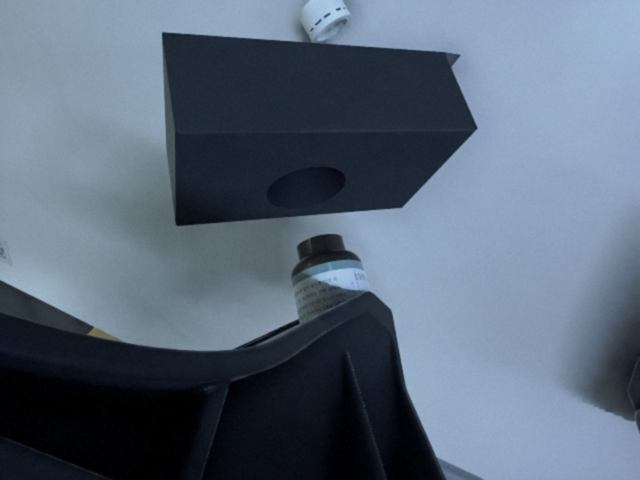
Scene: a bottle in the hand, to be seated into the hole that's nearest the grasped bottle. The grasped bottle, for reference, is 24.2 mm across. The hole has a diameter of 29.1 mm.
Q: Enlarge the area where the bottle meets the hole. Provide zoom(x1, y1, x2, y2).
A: zoom(250, 130, 450, 330)
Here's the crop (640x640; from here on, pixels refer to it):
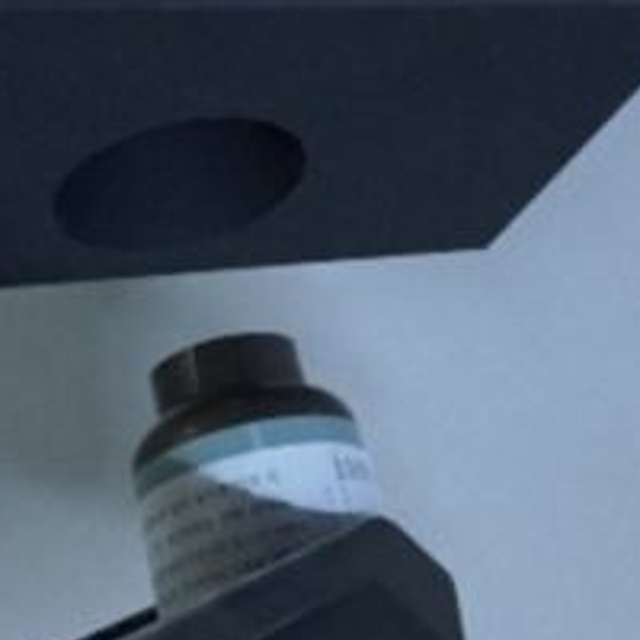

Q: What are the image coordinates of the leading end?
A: [223, 365]

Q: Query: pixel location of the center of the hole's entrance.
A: [180, 189]

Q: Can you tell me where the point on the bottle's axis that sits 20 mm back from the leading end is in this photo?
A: [267, 547]

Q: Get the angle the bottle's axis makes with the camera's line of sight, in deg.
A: 69 degrees

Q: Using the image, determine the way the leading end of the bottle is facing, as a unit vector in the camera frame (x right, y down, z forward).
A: [-0.22, -0.91, 0.36]

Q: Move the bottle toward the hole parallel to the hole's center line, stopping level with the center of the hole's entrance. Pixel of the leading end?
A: [177, 182]

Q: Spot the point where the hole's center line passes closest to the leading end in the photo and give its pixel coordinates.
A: [225, 371]

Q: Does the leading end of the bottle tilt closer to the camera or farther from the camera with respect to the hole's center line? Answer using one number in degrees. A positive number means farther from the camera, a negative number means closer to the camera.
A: 1

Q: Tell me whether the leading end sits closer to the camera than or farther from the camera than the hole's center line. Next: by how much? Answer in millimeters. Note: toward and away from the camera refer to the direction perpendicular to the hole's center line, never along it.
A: closer, 1.9 mm

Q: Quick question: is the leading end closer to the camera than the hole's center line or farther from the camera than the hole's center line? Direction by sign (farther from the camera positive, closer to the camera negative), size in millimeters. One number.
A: -1.9
